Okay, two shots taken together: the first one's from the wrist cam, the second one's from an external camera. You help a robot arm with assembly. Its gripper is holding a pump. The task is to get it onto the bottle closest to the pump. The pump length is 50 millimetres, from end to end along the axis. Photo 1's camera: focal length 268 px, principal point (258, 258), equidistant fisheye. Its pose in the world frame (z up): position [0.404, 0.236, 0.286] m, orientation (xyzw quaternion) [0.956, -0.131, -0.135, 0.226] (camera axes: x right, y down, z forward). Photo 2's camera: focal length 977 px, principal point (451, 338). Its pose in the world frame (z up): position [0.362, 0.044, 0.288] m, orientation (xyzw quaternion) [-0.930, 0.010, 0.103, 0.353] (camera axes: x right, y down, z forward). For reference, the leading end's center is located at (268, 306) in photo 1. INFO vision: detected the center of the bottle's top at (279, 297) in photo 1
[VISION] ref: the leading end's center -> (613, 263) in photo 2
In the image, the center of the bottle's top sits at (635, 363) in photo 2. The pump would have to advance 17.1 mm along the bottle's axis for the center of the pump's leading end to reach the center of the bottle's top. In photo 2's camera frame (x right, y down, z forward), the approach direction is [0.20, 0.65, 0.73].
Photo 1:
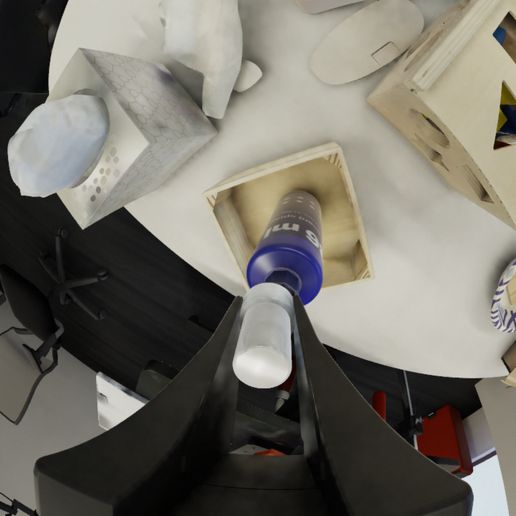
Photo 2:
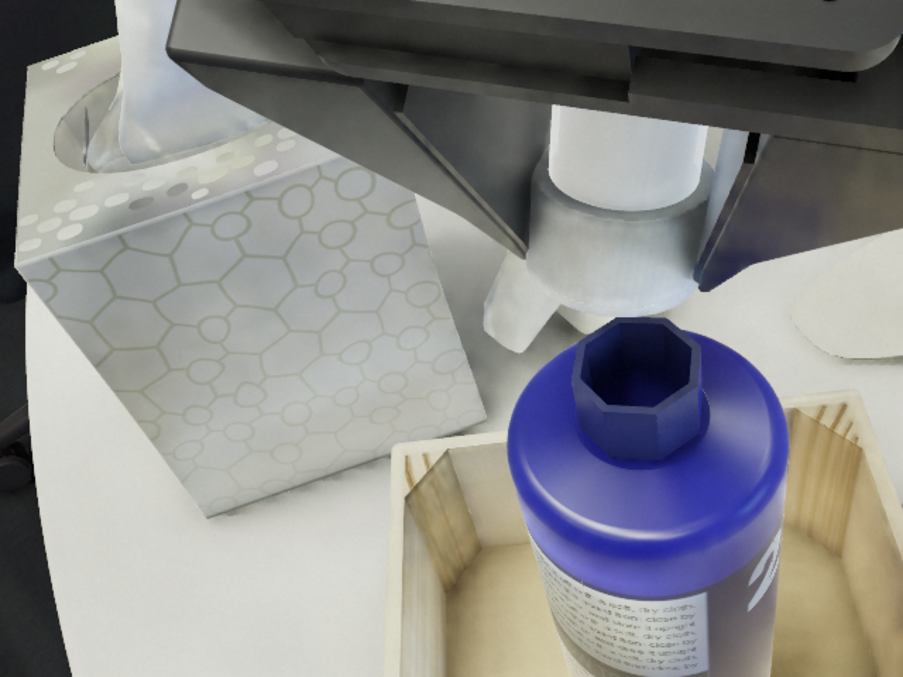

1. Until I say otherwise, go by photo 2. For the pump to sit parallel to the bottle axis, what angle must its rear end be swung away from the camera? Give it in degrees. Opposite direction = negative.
-9

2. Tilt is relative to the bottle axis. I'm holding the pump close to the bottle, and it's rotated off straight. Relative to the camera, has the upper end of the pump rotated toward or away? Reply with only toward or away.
away

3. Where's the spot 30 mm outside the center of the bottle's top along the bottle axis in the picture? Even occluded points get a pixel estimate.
(622, 231)

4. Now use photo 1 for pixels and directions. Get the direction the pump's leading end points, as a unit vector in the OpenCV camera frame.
[0.08, -0.29, 0.95]

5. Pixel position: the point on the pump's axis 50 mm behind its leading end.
(261, 368)

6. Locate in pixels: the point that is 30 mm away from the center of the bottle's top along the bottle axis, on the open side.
(271, 332)

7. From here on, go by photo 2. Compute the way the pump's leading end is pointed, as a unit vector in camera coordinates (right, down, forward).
[0.02, 0.77, 0.64]

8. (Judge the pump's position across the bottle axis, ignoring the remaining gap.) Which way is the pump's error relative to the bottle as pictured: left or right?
Left

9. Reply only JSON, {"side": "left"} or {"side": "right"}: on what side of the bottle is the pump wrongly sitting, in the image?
{"side": "left"}

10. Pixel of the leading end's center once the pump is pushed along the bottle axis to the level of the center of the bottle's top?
(621, 334)

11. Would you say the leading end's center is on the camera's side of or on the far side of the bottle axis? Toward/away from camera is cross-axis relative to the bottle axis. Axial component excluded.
Far side

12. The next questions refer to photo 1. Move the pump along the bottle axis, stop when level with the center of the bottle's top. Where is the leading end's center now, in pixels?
(273, 288)

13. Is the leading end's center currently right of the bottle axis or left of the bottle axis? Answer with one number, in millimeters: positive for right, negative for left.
-4.8
